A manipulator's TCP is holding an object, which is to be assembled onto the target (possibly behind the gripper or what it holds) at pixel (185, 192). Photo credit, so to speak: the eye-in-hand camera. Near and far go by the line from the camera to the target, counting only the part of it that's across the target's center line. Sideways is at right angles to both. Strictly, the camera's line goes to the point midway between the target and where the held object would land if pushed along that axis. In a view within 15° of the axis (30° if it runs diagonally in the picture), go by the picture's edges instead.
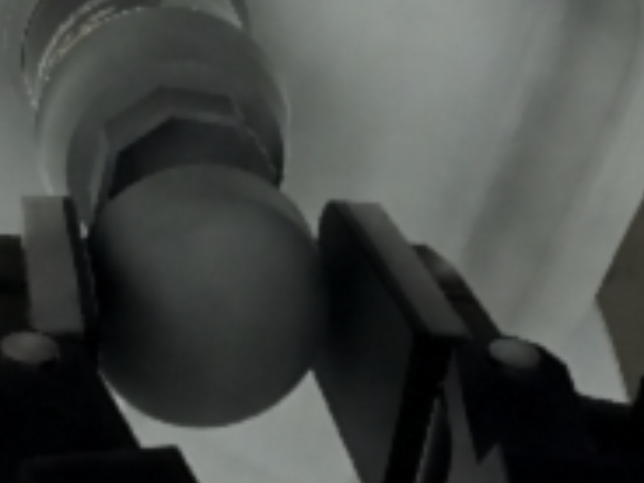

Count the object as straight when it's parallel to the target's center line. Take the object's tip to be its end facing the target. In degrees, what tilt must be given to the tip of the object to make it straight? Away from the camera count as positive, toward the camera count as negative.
-7.0°
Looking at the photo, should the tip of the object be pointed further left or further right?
It should be pointed further right.
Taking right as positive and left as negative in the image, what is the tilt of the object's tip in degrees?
-3.3°
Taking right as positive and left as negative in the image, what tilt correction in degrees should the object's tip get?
3.3°
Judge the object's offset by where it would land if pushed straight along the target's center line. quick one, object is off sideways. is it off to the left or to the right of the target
to the left
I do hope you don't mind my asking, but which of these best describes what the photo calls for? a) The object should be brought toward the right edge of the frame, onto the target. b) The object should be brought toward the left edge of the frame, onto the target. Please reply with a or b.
a
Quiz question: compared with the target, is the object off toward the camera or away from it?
Away from it
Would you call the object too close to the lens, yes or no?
No
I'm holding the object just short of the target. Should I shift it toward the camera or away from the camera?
I should shift it toward the camera.
